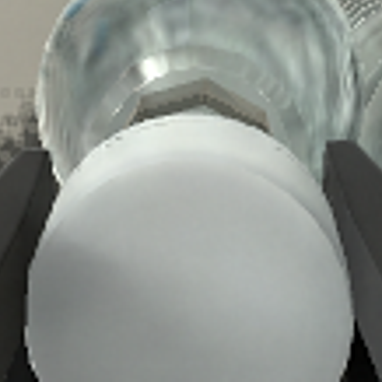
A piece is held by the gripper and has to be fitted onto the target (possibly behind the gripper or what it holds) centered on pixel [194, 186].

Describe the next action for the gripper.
Move the piece 1.5 mm farther from the camera. Then push it straight on.
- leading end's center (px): [191, 258]
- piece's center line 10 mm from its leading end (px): [189, 301]
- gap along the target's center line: 30.1 mm
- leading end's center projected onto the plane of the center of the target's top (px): [197, 174]
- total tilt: 2 degrees
